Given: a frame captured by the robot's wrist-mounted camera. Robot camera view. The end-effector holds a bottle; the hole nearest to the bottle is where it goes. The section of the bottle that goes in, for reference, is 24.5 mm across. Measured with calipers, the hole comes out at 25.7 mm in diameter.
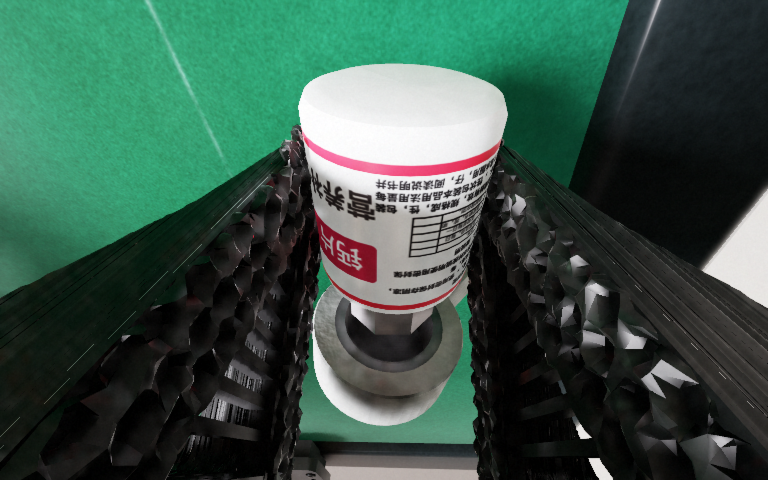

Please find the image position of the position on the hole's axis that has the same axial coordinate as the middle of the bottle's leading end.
(391, 312)
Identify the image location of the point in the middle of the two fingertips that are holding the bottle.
(398, 158)
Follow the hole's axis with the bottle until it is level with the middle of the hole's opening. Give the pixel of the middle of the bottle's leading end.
(389, 307)
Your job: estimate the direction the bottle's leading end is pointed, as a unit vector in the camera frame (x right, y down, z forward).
[-0.02, 0.75, 0.66]
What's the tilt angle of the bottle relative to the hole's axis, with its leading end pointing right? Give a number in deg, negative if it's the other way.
6
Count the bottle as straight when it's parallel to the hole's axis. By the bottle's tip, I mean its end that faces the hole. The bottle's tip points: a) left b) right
b
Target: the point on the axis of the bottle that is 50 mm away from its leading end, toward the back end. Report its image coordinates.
(400, 135)
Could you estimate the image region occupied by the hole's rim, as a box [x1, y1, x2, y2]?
[345, 285, 432, 362]
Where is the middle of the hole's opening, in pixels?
(389, 319)
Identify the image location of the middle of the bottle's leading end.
(391, 300)
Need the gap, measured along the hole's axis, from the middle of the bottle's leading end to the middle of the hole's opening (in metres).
0.0033 m
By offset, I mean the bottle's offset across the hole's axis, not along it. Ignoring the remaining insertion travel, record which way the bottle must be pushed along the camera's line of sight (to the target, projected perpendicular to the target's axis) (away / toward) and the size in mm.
Toward, 4.4 mm
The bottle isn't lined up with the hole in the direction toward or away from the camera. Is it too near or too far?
Too far
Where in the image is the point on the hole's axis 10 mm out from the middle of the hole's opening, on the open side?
(394, 298)
